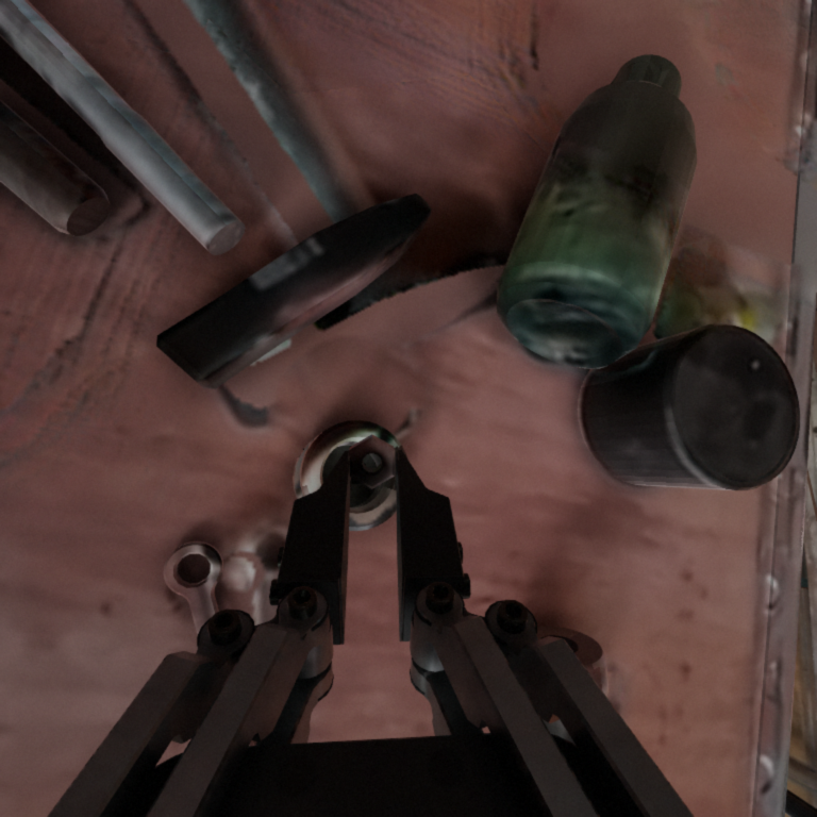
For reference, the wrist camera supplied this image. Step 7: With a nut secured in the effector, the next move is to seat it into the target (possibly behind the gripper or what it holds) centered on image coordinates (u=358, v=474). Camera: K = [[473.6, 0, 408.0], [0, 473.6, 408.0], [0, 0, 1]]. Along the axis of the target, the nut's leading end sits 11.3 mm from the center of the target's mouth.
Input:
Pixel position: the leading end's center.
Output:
(372, 458)

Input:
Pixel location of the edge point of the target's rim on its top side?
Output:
(358, 437)

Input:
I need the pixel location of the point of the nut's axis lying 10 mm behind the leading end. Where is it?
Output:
(372, 463)

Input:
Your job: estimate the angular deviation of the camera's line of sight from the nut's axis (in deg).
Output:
8 degrees

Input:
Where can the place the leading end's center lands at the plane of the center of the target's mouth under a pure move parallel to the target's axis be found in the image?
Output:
(365, 459)

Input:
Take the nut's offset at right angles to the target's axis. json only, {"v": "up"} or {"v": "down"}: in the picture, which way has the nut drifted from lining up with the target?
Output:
{"v": "up"}

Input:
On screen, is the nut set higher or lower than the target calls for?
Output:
higher

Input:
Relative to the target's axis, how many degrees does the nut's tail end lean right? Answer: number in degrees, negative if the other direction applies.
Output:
-12

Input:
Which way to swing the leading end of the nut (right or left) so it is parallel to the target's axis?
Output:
Left

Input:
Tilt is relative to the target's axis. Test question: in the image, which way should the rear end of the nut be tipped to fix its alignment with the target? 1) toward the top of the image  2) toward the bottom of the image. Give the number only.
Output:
1

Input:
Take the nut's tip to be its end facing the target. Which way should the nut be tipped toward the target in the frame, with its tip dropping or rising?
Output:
dropping
